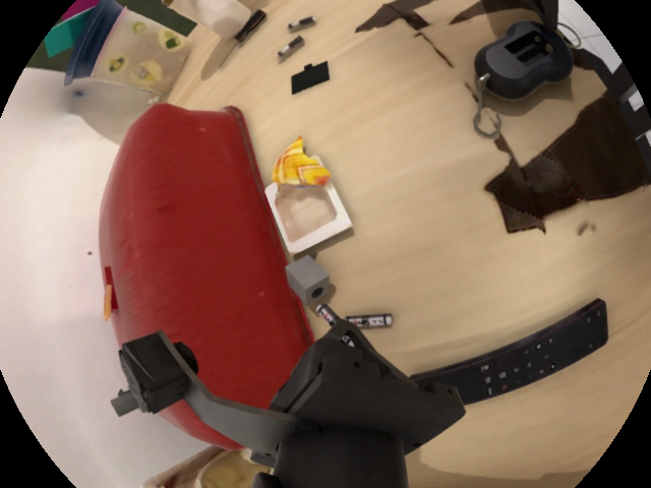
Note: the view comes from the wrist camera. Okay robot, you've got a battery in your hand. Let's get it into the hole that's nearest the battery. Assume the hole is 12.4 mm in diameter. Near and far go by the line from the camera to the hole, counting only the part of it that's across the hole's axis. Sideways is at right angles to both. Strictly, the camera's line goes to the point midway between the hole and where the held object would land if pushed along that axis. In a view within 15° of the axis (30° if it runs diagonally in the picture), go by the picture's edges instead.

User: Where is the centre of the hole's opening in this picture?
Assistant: x=317, y=292
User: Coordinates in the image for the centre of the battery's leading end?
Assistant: x=320, y=306
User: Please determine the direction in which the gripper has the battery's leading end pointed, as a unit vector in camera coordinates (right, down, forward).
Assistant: [-0.62, -0.53, 0.58]
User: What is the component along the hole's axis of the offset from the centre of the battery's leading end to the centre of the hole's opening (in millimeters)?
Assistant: 12.2 mm
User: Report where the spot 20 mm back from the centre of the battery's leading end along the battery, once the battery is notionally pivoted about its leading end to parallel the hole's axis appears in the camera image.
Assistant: x=335, y=322
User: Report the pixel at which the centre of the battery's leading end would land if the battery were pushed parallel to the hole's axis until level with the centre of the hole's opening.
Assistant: x=311, y=296
